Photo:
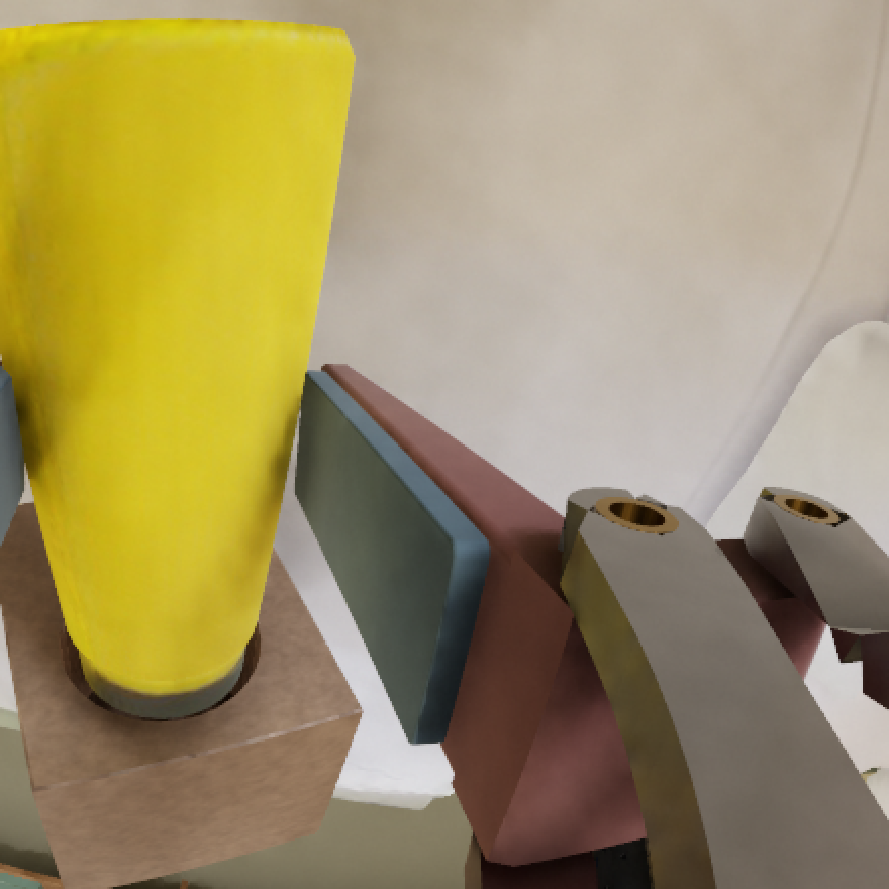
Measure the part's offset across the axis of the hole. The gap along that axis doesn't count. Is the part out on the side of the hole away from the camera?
No
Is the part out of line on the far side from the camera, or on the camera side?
On the camera side, 13.6 mm.
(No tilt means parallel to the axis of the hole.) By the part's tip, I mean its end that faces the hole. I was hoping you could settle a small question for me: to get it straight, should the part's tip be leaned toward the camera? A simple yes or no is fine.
No
